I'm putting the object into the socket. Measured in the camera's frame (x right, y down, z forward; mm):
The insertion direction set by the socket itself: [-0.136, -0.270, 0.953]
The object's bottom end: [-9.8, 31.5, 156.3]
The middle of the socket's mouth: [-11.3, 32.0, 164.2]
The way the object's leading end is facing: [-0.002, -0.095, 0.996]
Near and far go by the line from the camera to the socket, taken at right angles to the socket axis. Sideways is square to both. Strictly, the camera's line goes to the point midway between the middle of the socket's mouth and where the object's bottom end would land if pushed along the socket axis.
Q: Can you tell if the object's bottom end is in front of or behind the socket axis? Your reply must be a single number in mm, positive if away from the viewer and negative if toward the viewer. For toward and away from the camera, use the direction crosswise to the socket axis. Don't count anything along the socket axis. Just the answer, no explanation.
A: -3

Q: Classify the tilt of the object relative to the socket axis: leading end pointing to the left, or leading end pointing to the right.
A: right

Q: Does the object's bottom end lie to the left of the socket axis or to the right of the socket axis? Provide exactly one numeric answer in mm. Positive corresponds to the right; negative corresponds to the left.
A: 1

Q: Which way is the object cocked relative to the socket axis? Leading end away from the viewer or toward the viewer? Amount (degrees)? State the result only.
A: 11° away
